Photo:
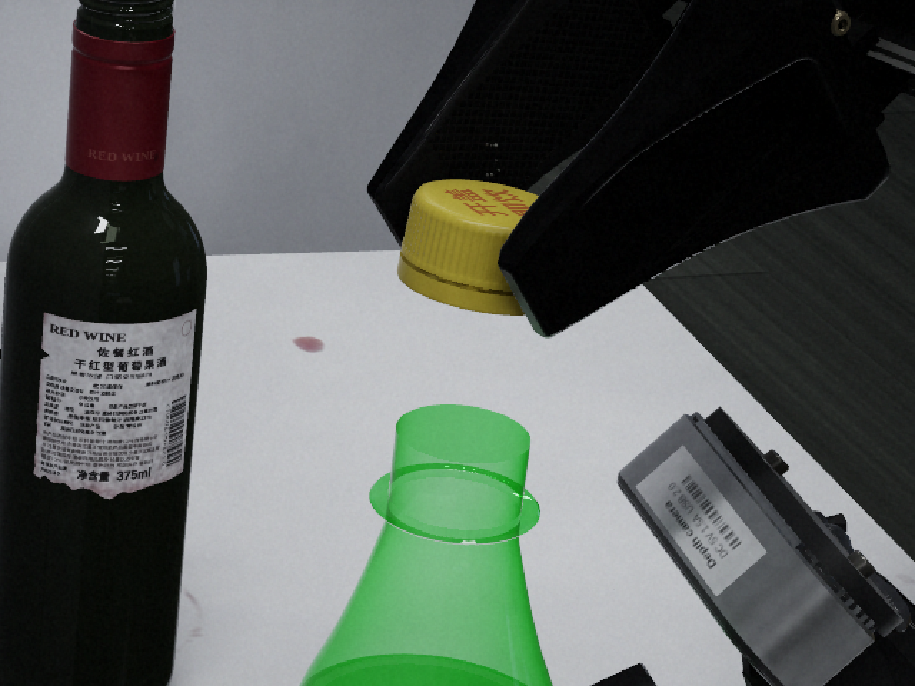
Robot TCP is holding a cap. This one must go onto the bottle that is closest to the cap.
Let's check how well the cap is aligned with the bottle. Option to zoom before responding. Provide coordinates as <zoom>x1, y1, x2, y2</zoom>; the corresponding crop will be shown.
<zoom>240, 80, 630, 470</zoom>
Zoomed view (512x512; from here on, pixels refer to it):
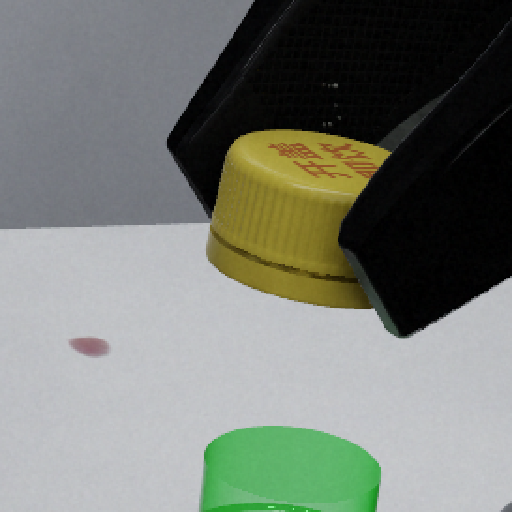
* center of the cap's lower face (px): [310, 271]
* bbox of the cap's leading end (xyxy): [205, 234, 415, 309]
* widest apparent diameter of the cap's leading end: 214 px
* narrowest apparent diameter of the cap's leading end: 64 px
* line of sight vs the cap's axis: 73°
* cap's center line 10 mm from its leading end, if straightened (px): [318, 206]
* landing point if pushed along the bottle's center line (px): [287, 462]
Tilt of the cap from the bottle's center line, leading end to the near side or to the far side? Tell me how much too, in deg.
near side, 4°
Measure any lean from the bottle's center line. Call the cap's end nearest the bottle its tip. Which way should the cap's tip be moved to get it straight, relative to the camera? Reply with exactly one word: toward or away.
away
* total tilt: 6°
